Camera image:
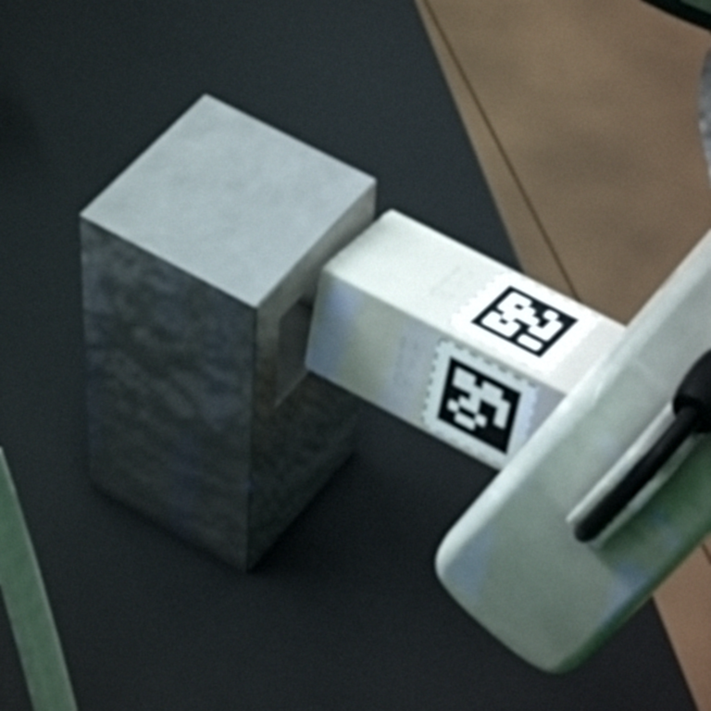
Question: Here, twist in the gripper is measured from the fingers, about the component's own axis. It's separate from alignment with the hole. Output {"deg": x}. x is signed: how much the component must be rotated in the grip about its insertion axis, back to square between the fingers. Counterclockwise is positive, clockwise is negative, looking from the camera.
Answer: {"deg": 10}
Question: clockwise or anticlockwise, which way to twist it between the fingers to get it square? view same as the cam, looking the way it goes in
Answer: anticlockwise
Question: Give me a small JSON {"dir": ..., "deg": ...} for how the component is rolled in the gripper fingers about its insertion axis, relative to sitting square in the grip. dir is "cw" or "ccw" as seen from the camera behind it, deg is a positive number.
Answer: {"dir": "cw", "deg": 10}
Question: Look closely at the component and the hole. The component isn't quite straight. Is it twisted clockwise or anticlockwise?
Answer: clockwise
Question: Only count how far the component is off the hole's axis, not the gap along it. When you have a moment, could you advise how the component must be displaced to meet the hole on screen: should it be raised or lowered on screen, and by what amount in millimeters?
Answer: Lowered, 11.3 mm
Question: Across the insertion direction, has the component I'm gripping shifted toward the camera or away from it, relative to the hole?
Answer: It has shifted away from the camera.
